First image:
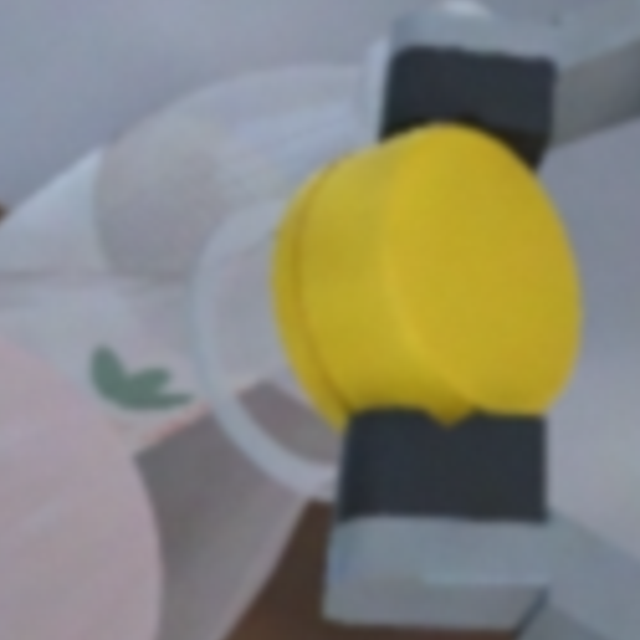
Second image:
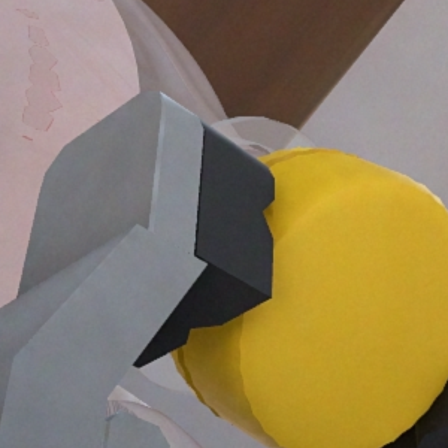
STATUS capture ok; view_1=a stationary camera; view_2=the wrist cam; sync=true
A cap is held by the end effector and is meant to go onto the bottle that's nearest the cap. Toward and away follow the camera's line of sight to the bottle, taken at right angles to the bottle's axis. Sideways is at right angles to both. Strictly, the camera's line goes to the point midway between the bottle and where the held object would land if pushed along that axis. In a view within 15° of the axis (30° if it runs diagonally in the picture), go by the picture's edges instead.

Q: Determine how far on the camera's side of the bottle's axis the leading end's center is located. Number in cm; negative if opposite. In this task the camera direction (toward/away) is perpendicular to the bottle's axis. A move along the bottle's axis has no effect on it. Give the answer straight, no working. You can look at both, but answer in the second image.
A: 0.00
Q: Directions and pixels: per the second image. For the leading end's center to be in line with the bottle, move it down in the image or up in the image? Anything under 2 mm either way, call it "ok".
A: ok
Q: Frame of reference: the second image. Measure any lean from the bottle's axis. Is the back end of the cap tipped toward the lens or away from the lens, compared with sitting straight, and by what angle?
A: Toward the lens, 10°
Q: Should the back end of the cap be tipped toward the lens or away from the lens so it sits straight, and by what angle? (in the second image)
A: Away from the lens, 10°
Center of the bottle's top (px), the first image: x=327, y=338
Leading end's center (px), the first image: x=387, y=304
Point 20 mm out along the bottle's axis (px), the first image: x=469, y=256
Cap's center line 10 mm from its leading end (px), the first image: x=461, y=278
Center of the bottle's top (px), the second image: x=240, y=260
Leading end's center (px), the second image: x=290, y=284
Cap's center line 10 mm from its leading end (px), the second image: x=342, y=310
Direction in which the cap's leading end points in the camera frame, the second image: [-0.61, -0.15, 0.78]
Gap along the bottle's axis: 0.88 cm
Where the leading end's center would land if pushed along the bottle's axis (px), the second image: x=240, y=260
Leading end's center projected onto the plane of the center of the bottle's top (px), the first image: x=328, y=338
